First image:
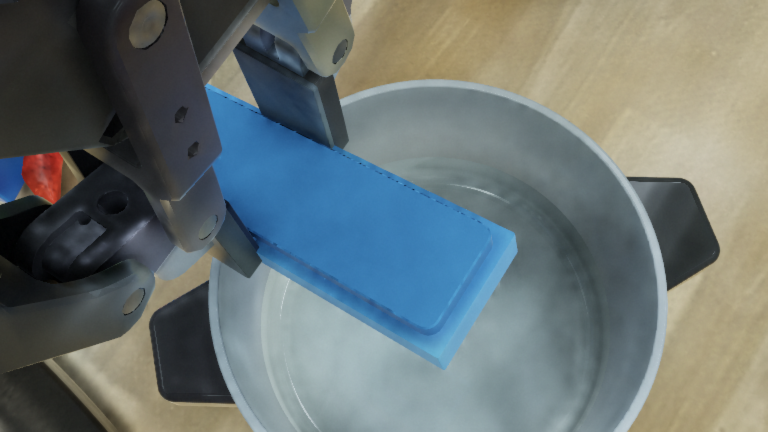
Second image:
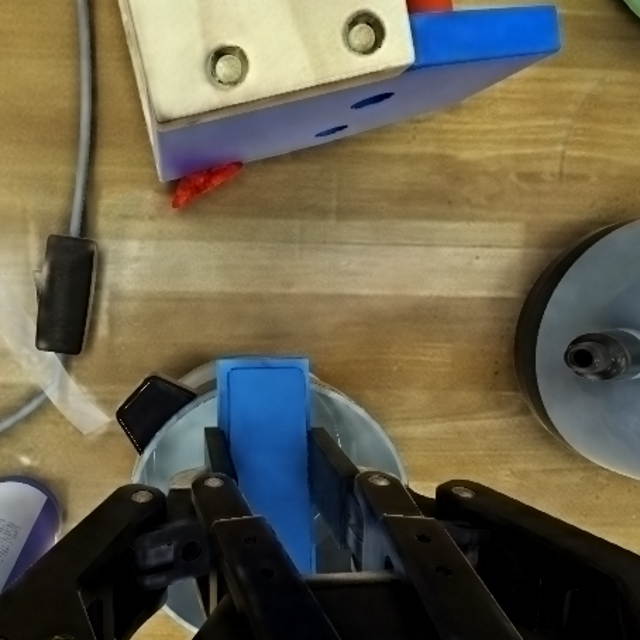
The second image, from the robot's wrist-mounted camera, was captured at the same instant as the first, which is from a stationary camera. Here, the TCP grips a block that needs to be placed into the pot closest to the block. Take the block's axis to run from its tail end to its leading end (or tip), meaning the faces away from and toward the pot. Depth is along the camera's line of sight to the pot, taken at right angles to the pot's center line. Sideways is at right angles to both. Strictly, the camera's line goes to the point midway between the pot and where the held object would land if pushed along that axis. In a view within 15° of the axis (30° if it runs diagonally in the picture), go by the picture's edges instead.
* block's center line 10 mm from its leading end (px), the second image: (267, 500)
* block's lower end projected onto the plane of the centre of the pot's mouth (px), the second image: (248, 455)

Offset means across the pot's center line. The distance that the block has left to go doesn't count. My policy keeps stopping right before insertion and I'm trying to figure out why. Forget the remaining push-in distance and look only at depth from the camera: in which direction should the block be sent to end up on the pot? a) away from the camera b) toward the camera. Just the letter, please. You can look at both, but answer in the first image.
b

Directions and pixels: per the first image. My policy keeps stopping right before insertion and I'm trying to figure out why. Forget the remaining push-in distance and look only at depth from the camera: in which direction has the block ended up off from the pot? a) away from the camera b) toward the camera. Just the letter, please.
a

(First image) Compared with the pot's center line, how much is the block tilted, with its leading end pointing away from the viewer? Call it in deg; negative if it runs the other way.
-7

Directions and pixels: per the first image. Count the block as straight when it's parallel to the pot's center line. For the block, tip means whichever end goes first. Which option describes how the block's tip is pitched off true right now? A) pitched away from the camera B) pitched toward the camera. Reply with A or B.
B

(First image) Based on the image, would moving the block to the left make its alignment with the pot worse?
Yes

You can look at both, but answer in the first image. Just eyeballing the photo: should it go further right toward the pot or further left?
It should go further right.
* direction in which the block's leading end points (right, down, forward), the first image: [0.21, 0.43, 0.88]
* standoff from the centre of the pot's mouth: 28.7 mm
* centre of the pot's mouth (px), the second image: (269, 519)
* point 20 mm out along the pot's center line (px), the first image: (434, 257)
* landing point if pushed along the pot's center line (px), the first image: (327, 253)
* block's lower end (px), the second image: (262, 490)

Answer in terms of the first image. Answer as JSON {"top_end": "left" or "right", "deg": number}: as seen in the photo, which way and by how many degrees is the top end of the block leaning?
{"top_end": "left", "deg": 8}

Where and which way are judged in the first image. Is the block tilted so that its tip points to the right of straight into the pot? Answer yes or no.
yes
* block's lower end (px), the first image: (312, 217)
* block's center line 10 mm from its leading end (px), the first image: (299, 198)
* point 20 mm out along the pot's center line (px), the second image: (280, 549)
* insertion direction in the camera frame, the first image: [0.05, 0.35, 0.94]
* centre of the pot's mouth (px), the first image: (433, 279)

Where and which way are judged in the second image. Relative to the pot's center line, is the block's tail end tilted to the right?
yes

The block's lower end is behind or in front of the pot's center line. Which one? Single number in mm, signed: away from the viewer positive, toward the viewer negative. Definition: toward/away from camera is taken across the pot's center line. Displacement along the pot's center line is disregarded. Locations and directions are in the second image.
-30.4

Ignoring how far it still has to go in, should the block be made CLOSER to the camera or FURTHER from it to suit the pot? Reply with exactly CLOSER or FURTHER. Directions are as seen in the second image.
FURTHER
